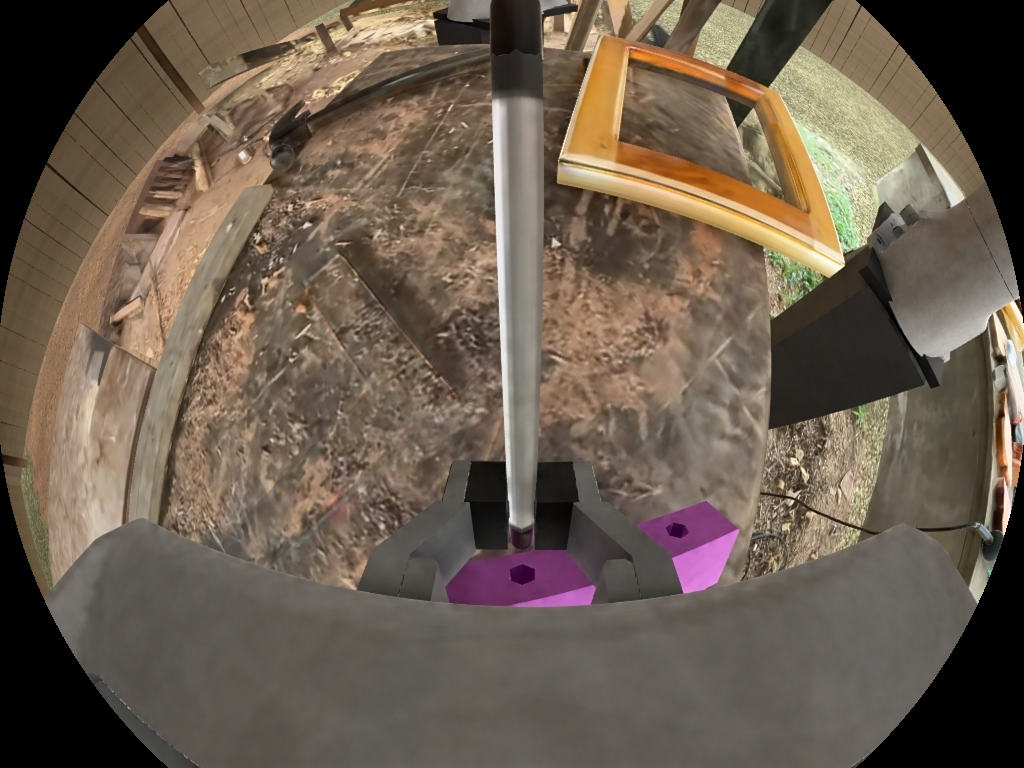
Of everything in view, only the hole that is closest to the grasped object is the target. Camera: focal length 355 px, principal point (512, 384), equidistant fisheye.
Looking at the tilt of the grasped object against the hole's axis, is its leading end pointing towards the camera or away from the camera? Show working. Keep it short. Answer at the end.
If it were straight, the grasped object would be seen about 46° from end-on
It's seen about 29° from end-on
Its back end leans 46 - 29 = 17° towards the camera, so its leading end points away from the camera
Answer: away

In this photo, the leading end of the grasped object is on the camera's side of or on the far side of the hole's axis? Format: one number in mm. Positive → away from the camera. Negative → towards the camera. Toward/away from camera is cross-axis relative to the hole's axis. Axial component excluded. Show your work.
Leading end at (521, 542), hole at (522, 574)
Gap along the axis ≈ 16.1 mm
Pushed straight in, it lands at (522, 573)
Its miss has a component of 0.5 px away from the camera
Scale that way ≈ 2.05 px/mm
Offset = 0.5 / 2.05 = 0.2 mm
Answer: 0.2

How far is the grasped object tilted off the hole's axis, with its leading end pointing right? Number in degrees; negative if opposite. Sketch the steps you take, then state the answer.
Leading end at (521, 542)
50 mm back along its center line: (521, 431)
If it were straight, that would be at (516, 398)
The difference has a component of 3.7 px right
At about 4.18 px/mm, that's 3.7 / 4.18 = 0.9 mm
Its back end leans asin(0.9 / 50) = 1° that way, so its leading end points left
Answer: -1

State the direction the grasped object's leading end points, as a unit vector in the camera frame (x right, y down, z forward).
[0.02, 0.81, 0.58]

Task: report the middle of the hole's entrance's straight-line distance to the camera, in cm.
13.0 cm

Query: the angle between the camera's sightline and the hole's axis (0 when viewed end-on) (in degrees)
41
